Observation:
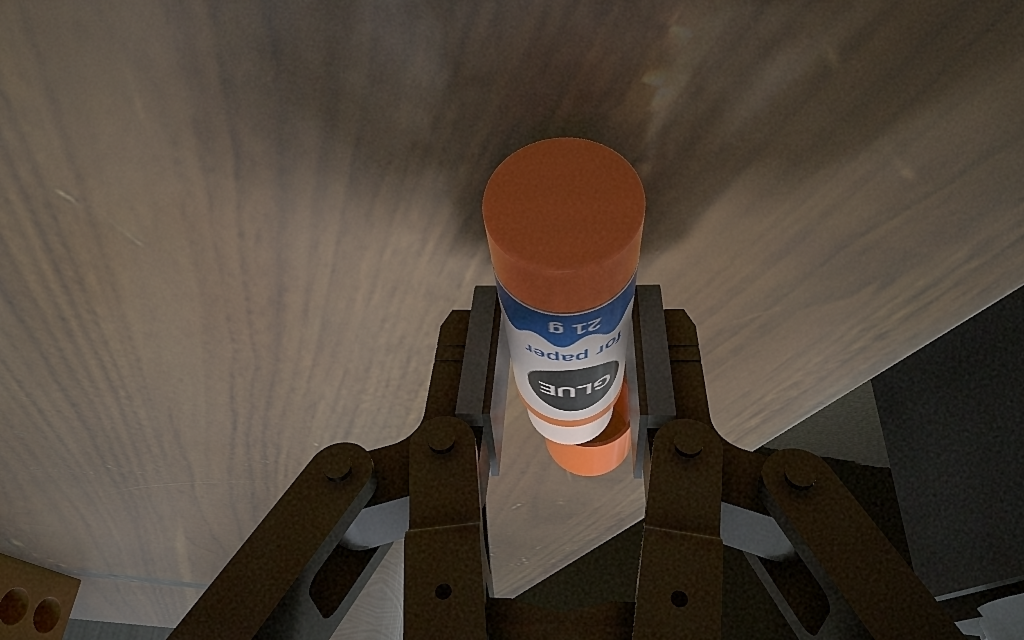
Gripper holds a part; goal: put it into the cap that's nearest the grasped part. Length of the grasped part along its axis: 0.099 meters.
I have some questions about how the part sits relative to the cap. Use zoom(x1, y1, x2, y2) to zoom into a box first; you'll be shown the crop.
zoom(380, 190, 760, 570)
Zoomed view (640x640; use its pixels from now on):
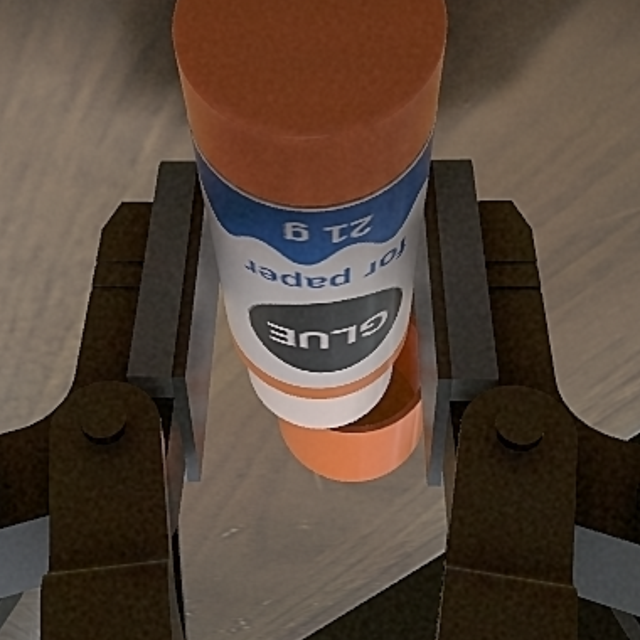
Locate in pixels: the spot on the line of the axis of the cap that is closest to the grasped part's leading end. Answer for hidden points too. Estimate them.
(352, 347)
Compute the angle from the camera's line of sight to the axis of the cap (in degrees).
25
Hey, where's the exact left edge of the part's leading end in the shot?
(247, 358)
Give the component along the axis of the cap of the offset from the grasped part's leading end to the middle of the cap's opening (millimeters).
4.2
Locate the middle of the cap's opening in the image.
(351, 358)
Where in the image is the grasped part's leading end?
(319, 359)
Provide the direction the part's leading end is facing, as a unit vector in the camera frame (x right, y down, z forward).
[0.08, 0.45, 0.89]
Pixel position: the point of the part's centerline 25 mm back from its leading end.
(317, 301)
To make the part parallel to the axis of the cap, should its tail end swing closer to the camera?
no
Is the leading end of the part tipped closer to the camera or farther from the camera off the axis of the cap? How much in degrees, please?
5° farther
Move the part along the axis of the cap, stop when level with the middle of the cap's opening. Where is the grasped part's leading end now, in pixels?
(320, 369)
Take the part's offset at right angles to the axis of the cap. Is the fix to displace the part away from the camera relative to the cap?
Yes
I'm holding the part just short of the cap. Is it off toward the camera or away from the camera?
It's off toward the camera.
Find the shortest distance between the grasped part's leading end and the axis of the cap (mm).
5.9
